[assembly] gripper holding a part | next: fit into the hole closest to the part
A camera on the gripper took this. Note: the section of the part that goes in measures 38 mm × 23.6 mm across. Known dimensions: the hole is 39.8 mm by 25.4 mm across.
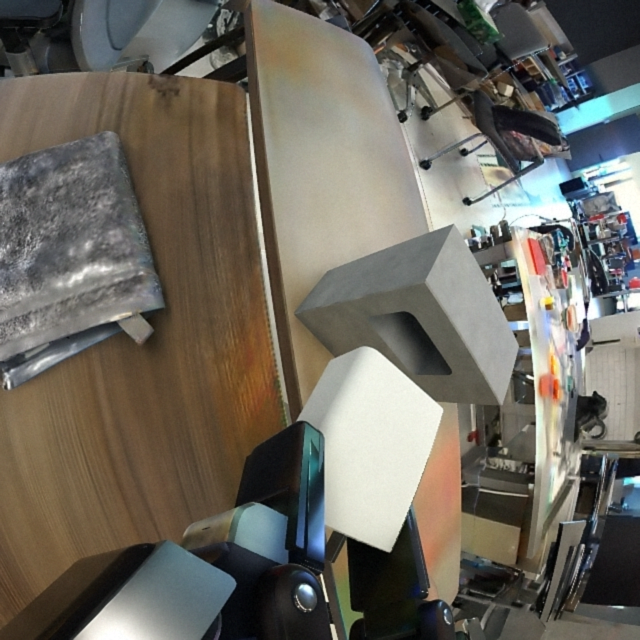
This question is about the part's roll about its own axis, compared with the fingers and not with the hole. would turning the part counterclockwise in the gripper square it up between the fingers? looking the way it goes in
no

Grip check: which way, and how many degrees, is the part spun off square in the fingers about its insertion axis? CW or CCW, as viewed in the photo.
CCW 10°

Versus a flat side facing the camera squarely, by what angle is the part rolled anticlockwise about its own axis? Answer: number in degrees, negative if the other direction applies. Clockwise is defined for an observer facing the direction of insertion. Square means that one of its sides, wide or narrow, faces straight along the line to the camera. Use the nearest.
-32

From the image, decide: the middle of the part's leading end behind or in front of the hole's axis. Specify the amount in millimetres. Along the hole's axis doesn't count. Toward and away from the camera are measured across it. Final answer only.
In front, 21.1 mm

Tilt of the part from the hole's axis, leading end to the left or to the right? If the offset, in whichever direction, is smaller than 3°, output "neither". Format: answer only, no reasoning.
Left

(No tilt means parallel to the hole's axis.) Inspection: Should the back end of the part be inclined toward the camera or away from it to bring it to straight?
The back end should be inclined 4° away from the camera.

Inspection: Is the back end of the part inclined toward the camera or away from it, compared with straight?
The back end is inclined 4° toward the camera.

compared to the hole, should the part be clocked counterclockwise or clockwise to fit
clockwise
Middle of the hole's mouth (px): (411, 346)
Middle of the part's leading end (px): (388, 386)
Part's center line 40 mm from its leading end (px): (335, 500)
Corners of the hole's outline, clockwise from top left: (364, 317), (409, 309), (456, 375), (411, 374)
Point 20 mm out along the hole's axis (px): (390, 384)
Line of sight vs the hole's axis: 58°
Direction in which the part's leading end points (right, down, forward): [0.44, -0.72, 0.54]

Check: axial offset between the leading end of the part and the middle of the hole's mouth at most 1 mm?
No
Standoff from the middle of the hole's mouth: 30.3 mm
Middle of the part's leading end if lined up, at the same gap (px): (378, 406)
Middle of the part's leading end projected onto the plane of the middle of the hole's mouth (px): (423, 319)
